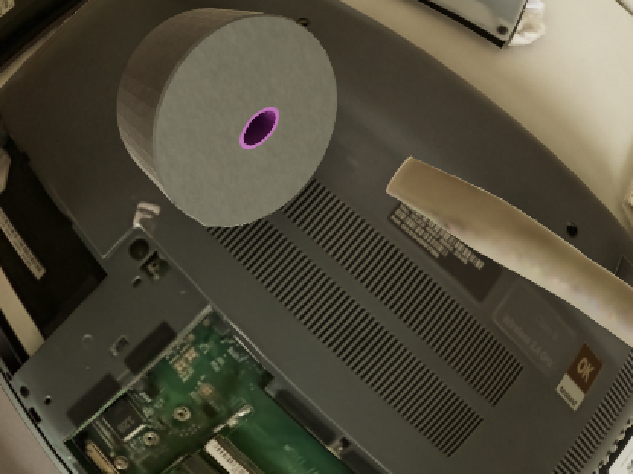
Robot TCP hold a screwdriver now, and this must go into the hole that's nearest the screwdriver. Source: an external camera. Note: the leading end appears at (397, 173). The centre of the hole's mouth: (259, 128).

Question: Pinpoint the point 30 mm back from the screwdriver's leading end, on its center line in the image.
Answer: (563, 267)
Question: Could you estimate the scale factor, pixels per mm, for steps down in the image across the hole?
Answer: 4.7
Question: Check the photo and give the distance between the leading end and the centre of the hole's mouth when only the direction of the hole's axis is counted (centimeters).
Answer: 3.31 cm
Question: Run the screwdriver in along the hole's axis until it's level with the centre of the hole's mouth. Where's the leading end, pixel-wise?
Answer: (271, 112)
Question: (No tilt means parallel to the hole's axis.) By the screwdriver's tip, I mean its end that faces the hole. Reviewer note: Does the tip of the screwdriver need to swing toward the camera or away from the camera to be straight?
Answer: The tip needs to swing 8° away from the camera.
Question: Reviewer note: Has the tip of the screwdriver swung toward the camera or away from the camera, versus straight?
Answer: The tip has swung 8° toward the camera.
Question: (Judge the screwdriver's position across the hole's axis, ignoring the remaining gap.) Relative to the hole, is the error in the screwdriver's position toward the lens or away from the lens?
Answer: Away from the lens
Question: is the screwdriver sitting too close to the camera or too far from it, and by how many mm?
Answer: too far from the camera, 1.2 mm
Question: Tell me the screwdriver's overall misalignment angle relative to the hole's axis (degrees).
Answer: 8°
